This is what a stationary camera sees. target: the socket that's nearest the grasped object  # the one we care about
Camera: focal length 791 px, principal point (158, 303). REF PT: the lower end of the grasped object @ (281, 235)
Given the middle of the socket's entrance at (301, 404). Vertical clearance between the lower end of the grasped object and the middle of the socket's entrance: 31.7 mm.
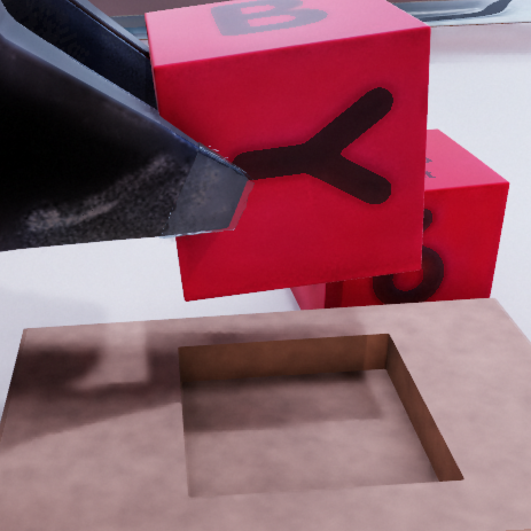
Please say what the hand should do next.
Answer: Swing the grasped object's top 3.5 degrees right, pivoting on its lower end. Move the grasped object 5.6 mm right and 24.2 mm towards the camera. Then slide it straight in.

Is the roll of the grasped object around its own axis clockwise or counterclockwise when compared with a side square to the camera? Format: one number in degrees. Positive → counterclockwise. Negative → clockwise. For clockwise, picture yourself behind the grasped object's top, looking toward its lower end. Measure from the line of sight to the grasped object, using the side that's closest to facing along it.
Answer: 8.8

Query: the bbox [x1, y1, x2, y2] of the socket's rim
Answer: [177, 333, 465, 497]

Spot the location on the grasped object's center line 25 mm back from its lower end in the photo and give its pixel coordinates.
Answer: (275, 134)

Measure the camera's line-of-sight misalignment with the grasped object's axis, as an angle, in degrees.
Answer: 63.6 degrees

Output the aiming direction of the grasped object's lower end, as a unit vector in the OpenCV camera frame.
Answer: [0.13, 0.85, 0.51]

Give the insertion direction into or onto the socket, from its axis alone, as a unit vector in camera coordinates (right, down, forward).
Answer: [0.07, 0.87, 0.49]

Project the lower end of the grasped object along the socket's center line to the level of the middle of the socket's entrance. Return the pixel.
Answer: (279, 347)

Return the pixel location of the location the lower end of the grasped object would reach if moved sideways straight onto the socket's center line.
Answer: (305, 284)
